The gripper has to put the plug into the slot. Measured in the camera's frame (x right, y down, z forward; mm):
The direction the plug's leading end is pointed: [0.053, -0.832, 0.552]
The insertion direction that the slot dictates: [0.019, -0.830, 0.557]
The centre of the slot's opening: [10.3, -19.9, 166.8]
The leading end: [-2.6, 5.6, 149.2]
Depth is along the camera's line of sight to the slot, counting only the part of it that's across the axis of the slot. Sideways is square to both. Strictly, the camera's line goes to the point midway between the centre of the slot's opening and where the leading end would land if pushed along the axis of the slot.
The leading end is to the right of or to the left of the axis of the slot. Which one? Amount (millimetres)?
Left, 12 mm
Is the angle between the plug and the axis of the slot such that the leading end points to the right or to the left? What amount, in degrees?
Right, 1.9 degrees
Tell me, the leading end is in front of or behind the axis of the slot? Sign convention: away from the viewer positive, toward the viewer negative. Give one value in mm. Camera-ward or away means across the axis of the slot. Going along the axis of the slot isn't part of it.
-1
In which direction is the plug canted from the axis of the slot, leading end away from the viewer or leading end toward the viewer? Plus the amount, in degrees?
Toward, 0.3 degrees
